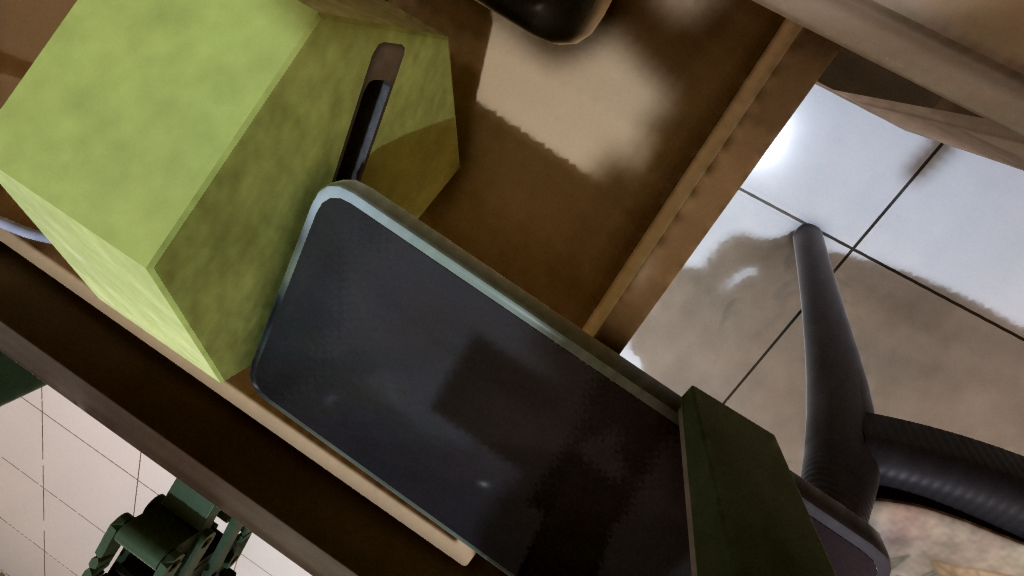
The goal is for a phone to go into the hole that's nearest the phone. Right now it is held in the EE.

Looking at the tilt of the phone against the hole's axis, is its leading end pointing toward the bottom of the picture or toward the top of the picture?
up
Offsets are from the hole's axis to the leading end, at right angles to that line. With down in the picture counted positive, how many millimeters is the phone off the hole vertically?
26.7 mm
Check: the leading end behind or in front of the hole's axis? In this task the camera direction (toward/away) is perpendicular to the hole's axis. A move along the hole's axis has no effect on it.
in front
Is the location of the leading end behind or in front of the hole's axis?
in front
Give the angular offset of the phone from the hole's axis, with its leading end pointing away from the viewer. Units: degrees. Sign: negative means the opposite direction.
-3
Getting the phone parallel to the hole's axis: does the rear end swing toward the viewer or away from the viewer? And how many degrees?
3° toward
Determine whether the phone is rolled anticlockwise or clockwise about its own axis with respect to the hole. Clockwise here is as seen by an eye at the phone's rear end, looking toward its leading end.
clockwise
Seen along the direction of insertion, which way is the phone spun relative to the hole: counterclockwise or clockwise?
It's spun clockwise.
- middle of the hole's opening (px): (338, 207)
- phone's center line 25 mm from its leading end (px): (357, 331)
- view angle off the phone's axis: 67°
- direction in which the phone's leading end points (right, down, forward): [-0.83, -0.56, 0.07]
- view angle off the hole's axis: 64°
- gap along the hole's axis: 2.2 mm
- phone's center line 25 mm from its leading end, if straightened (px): (357, 329)
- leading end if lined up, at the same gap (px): (344, 210)
